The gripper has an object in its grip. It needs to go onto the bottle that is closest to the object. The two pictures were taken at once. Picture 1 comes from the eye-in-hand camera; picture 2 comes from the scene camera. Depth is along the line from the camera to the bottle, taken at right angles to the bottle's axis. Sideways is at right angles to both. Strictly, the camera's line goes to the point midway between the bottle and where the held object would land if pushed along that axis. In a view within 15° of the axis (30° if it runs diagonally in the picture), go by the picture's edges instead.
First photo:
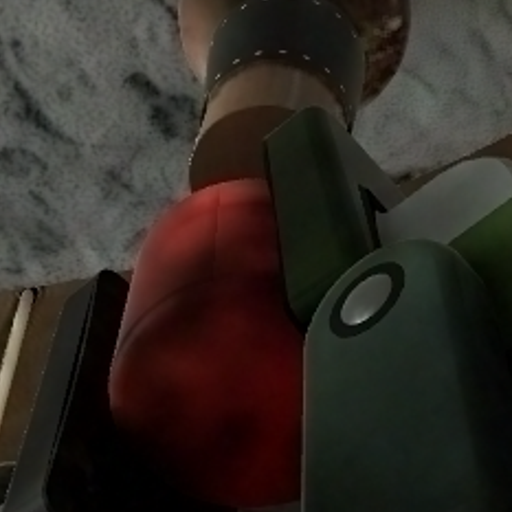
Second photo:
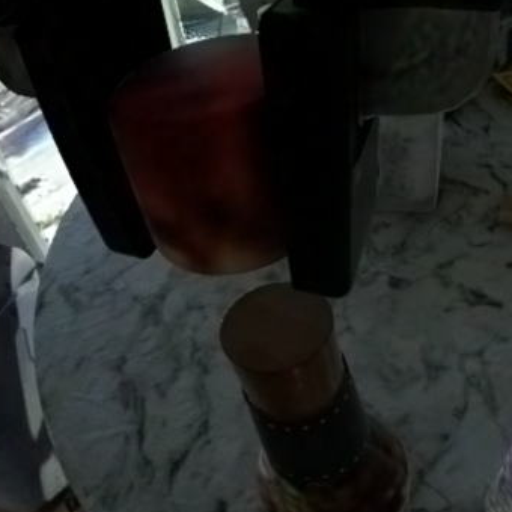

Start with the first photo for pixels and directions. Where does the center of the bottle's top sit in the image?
(266, 179)

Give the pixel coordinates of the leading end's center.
(252, 284)

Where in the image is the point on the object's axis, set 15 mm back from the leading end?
(257, 371)

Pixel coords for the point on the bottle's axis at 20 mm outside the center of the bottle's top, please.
(253, 255)

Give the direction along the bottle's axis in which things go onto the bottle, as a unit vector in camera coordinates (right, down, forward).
[0.10, -0.40, 0.91]

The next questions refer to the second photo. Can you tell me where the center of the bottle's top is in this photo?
(274, 323)

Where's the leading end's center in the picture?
(237, 205)

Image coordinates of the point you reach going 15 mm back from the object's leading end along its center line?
(213, 114)

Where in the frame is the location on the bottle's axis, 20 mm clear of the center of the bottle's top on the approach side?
(246, 238)

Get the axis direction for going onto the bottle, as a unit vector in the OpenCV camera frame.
[0.11, 0.78, 0.61]

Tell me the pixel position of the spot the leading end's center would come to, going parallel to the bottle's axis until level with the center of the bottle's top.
(276, 324)

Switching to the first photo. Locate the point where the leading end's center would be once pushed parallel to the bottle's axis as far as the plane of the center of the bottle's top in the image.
(270, 179)

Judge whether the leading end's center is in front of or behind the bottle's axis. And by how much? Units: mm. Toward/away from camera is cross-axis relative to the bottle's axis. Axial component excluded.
0.1 mm in front

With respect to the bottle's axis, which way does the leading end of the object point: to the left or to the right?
left

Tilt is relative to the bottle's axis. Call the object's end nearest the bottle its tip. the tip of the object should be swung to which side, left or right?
right

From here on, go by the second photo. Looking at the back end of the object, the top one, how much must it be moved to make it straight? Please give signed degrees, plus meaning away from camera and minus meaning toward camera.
+7°

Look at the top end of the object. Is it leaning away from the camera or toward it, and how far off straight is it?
Toward the camera, 7 degrees
